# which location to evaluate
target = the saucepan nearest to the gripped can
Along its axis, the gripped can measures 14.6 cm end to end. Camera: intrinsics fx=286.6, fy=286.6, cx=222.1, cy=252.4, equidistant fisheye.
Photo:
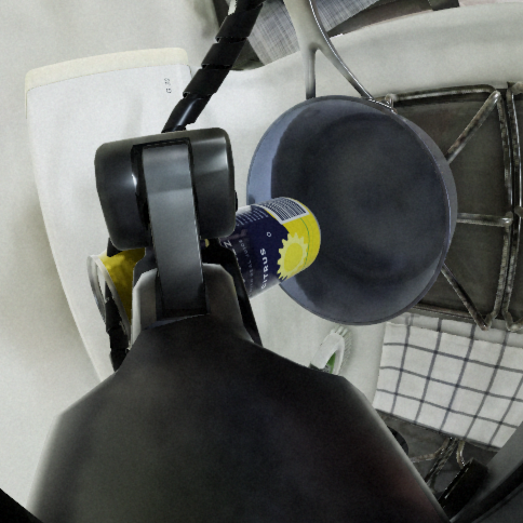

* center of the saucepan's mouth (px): [330, 217]
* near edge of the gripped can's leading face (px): [318, 221]
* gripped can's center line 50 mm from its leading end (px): [248, 250]
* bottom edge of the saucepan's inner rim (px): [367, 321]
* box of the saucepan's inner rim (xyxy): [249, 100, 445, 322]
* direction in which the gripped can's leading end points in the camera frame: [0.76, -0.29, 0.58]
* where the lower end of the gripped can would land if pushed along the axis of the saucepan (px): [295, 231]
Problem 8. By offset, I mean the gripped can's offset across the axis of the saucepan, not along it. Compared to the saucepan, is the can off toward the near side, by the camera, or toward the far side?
Toward the far side, 34.3 mm.
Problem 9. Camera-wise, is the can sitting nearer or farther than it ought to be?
farther
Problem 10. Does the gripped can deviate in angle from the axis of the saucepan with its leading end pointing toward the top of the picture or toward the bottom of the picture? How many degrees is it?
0°
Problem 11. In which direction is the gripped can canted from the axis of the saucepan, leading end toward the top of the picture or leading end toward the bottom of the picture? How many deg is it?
0°
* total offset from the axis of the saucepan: 34.3 mm
